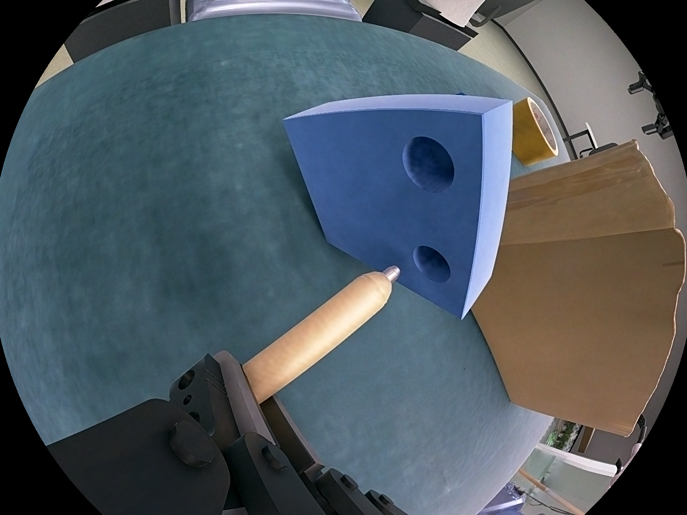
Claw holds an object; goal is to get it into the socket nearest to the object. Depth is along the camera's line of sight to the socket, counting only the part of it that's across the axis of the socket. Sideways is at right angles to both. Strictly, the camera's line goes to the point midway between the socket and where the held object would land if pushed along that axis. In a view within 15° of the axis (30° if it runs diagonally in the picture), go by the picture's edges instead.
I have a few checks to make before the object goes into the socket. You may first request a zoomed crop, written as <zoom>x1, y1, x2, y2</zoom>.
<zoom>280, 180, 500, 400</zoom>
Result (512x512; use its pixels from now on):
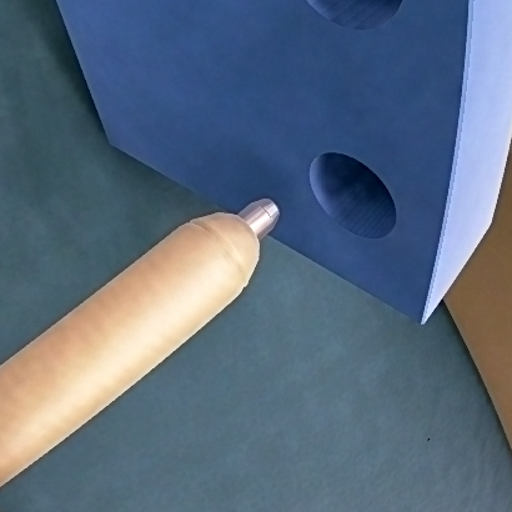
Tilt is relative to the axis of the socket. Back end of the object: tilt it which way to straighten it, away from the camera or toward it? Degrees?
Toward the camera, 3°
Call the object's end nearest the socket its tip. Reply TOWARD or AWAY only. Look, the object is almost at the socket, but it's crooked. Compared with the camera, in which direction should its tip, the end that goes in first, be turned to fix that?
AWAY
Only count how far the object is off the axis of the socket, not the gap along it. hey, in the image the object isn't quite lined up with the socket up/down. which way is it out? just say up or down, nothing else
up
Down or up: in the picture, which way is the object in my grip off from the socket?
up
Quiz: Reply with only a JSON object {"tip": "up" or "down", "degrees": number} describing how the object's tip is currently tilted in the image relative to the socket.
{"tip": "down", "degrees": 2}
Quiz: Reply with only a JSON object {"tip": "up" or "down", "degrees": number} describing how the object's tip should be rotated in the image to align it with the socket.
{"tip": "up", "degrees": 2}
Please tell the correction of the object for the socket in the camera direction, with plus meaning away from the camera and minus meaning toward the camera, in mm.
-6.8 mm
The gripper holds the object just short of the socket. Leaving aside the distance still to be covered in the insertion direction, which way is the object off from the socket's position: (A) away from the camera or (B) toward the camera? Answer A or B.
A
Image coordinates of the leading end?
(272, 206)
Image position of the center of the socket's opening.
(351, 197)
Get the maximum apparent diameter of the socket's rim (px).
105 px
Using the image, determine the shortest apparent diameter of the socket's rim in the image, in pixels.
62 px
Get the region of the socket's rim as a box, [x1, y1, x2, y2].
[309, 152, 396, 238]
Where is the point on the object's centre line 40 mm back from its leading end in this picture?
(56, 383)
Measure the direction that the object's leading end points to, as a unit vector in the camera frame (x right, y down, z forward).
[0.76, -0.57, 0.30]
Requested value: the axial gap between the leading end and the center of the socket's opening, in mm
6.5 mm
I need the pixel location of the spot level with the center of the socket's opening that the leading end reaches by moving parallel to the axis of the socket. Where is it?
(299, 181)
